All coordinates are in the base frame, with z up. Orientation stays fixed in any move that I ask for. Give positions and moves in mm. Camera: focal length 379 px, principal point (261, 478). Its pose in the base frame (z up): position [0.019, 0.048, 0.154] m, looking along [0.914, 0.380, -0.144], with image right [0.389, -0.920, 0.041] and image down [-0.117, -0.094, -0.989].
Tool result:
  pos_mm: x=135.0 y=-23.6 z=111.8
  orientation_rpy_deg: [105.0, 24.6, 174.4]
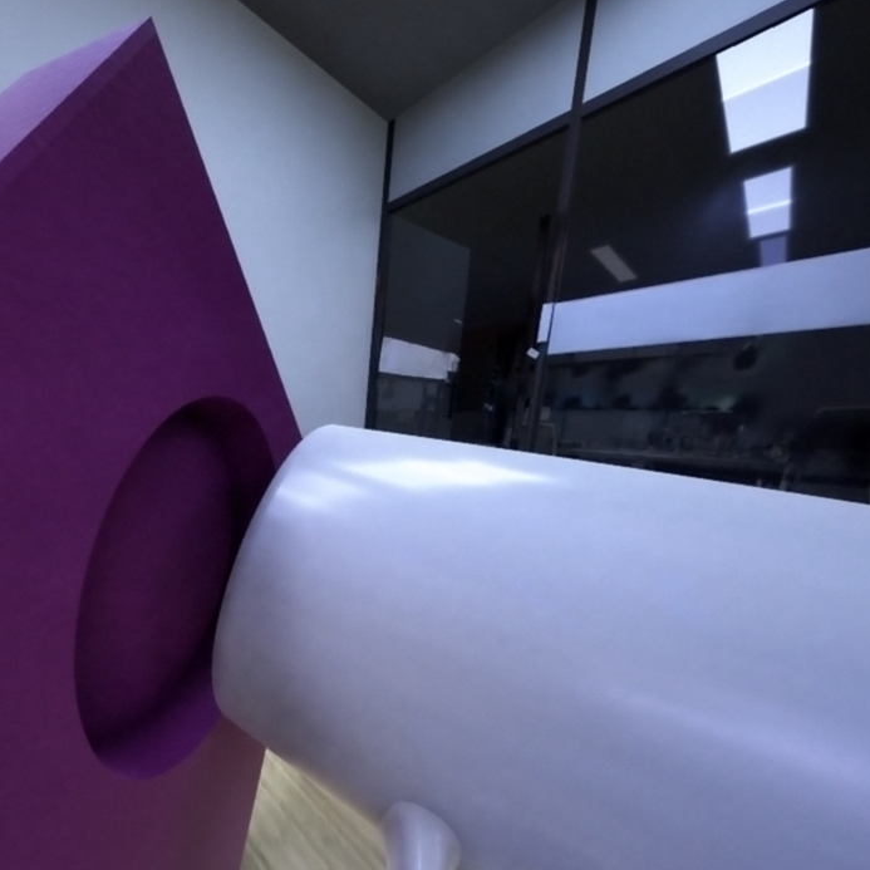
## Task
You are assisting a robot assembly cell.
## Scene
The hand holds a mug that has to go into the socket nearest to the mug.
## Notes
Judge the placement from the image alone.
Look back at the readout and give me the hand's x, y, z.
x=135.0 y=-23.6 z=111.8
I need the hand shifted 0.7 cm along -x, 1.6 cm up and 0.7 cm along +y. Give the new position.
x=128.0 y=-16.6 z=127.8
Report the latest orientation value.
[105.0, 24.6, 174.4]
